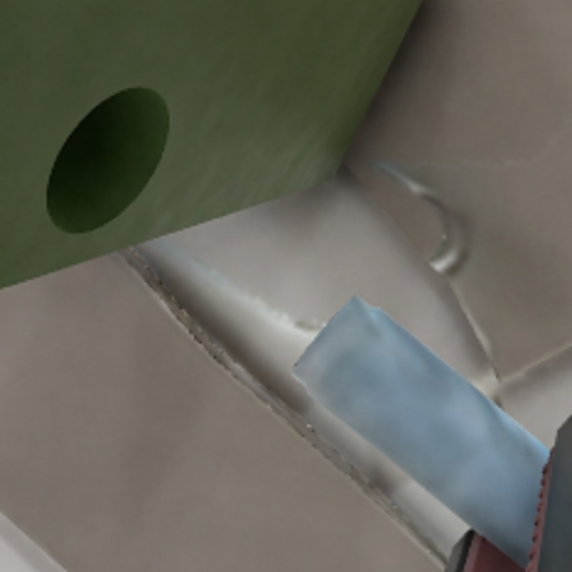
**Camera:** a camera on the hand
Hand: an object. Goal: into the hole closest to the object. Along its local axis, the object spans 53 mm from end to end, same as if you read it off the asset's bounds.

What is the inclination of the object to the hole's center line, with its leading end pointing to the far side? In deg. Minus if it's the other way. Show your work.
If it were straight, the object would be seen about 76° from end-on
It's seen about 83° from end-on
Its tail end leans 83 - 76 = 7° to the far side, so its leading end points to the near side
Answer: -7
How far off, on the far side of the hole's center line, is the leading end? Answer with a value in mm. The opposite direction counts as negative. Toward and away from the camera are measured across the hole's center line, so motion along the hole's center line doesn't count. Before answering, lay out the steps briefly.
Leading end at x=320, y=332, hole at x=110, y=163
Gap along the axis ≈ 33.1 mm
Pushed straight in, it lands at x=128, y=181
Its miss has a component of 24.9 px to the far side
Scale that way ≈ 4.04 px/mm
Offset = 24.9 / 4.04 = 6.2 mm
Answer: 6.2
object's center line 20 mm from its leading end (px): x=434, y=425
